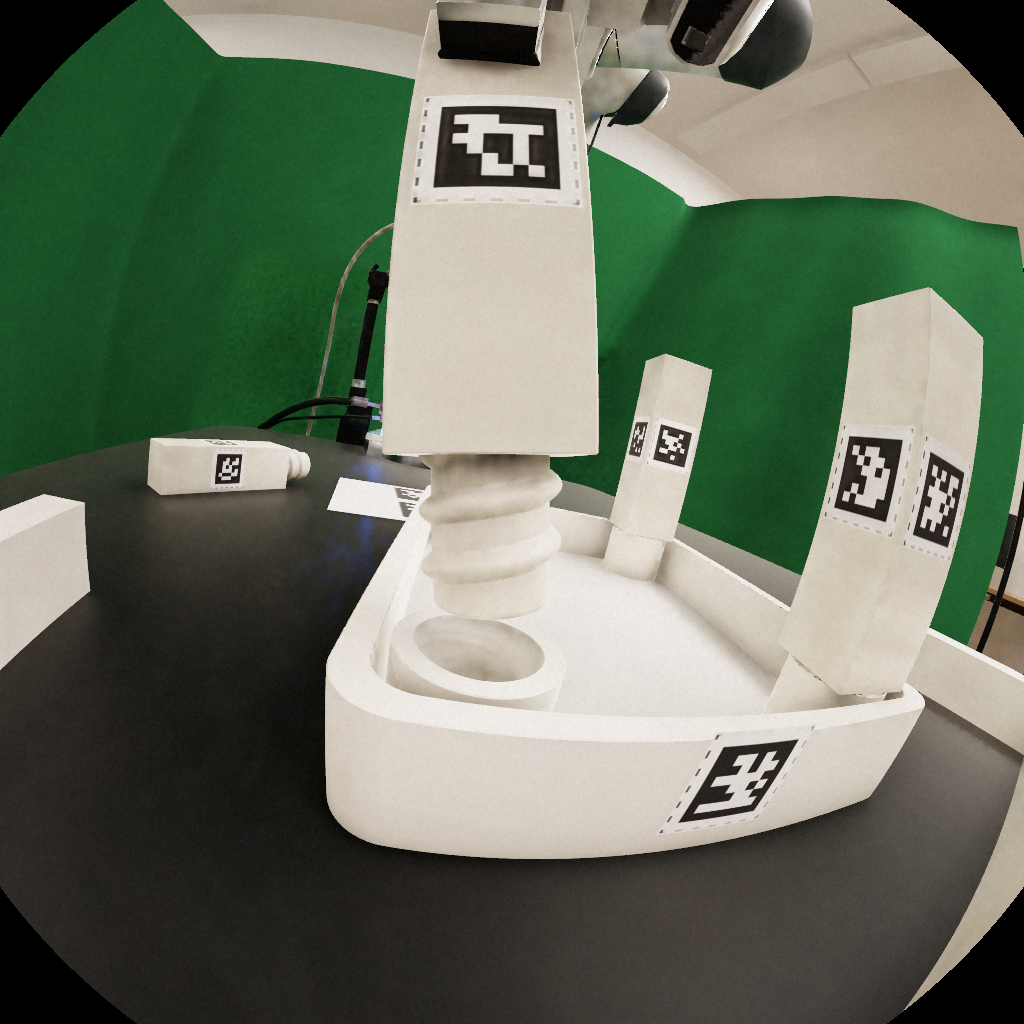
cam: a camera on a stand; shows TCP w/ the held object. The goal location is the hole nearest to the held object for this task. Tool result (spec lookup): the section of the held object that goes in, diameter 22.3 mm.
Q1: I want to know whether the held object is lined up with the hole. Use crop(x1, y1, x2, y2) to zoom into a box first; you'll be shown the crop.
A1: crop(150, 150, 780, 780)
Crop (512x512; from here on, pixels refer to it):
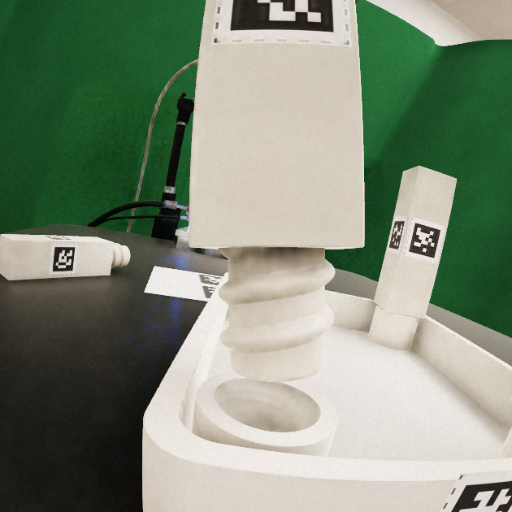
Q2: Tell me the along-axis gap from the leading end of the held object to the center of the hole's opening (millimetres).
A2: 8.9 mm
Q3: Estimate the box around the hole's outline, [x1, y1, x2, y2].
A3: [216, 378, 320, 431]
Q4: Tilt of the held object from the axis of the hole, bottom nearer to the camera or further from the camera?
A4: Nearer
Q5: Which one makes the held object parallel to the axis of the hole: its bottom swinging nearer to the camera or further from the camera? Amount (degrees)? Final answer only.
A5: Further, 4°
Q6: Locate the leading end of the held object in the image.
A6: (276, 367)
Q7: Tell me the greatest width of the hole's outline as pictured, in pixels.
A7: 106 px
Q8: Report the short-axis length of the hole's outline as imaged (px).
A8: 50 px
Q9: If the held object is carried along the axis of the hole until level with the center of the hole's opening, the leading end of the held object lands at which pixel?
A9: (269, 402)
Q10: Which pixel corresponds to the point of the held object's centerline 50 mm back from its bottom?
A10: (277, 136)
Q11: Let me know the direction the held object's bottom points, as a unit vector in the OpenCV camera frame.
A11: [-0.01, 0.99, 0.11]
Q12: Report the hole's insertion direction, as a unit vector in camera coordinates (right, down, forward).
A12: [-0.21, 0.96, 0.18]
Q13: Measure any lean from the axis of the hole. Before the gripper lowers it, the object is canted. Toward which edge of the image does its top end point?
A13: Left
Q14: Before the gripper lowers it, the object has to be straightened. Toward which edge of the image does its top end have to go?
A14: Right
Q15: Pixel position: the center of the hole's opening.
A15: (268, 402)
